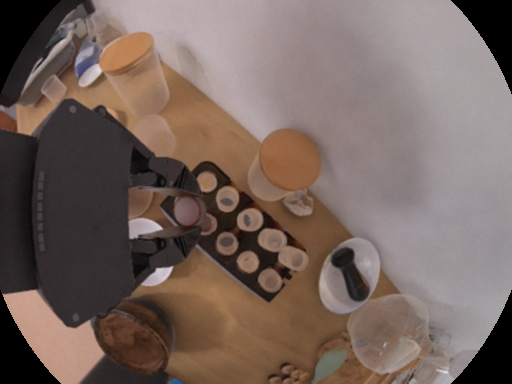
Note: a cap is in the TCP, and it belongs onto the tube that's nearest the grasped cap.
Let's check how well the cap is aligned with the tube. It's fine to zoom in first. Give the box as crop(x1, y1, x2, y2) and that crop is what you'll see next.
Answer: crop(130, 160, 230, 260)
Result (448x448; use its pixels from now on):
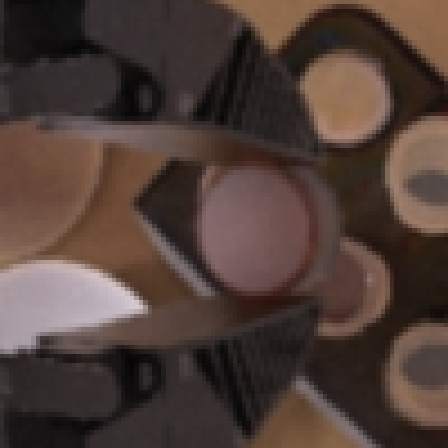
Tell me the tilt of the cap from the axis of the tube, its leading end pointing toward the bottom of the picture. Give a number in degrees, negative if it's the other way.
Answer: -6.2
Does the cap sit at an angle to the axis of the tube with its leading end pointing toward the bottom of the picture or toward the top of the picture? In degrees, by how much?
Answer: up, 6.2°
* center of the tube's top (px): [329, 286]
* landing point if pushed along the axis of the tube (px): [304, 237]
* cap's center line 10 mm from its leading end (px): [263, 229]
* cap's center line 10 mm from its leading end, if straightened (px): [274, 224]
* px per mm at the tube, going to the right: 3.6
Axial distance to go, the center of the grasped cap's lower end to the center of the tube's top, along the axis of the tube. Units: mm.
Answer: Unclear from nearly end-on: probably 17 to 41 mm. A look from the side would help.
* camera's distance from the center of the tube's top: 23.3 cm
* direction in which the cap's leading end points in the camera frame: [0.08, 0.06, 0.99]
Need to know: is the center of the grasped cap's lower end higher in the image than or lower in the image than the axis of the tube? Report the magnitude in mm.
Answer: higher, 13.1 mm
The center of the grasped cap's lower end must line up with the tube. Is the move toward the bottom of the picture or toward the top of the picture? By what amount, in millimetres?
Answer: down, 13.1 mm
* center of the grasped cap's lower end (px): [281, 227]
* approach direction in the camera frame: [-0.17, 0.17, 0.97]
